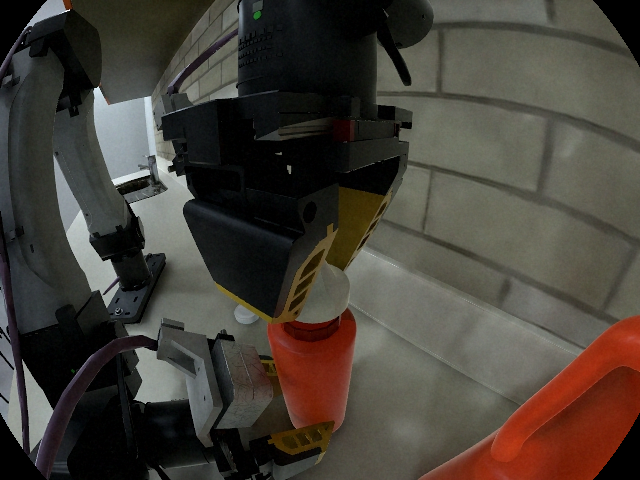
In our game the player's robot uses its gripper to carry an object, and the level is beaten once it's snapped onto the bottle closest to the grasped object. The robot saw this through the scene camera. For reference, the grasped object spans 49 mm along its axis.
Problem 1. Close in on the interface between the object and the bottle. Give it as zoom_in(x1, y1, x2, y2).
zoom_in(260, 230, 380, 350)
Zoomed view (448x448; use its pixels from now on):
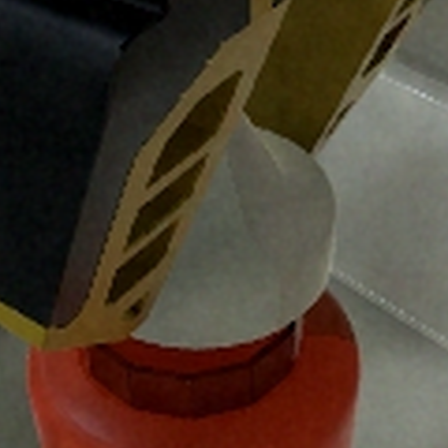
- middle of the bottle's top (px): [189, 294]
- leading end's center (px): [201, 256]
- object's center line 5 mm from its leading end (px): [200, 231]
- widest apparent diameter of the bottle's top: 226 px
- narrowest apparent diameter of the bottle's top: 152 px
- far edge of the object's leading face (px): [197, 176]
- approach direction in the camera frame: [0.01, 0.89, 0.46]
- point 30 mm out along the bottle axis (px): [182, 129]
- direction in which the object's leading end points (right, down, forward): [0.02, 0.87, 0.48]
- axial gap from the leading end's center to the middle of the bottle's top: 3 mm
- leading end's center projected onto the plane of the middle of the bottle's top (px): [201, 272]

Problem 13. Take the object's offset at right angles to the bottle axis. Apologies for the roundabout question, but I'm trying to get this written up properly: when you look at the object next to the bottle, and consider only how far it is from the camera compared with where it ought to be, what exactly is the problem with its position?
It's too far from the camera
